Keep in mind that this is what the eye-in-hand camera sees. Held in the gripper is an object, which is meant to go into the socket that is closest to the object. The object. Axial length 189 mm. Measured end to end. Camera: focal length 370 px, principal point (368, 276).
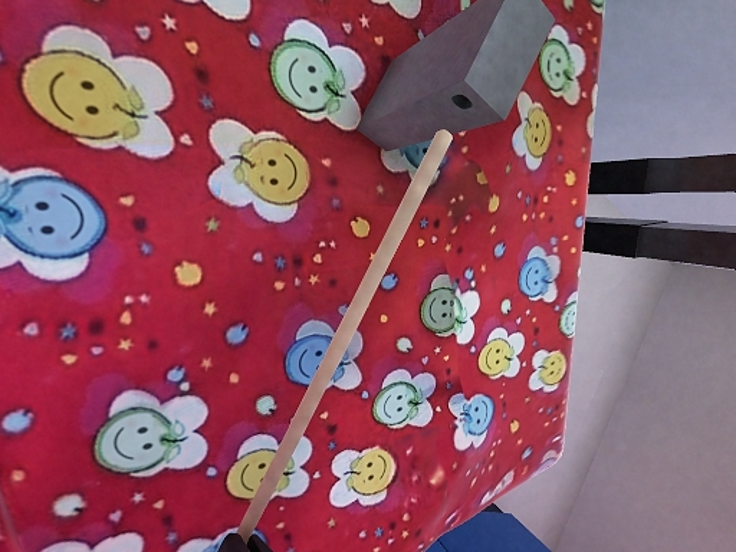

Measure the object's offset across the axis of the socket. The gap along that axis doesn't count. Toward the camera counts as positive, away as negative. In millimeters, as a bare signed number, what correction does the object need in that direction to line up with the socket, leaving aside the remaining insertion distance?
2.5

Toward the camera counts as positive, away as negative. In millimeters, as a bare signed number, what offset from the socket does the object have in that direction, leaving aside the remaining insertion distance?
-2.5

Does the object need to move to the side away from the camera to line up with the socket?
No
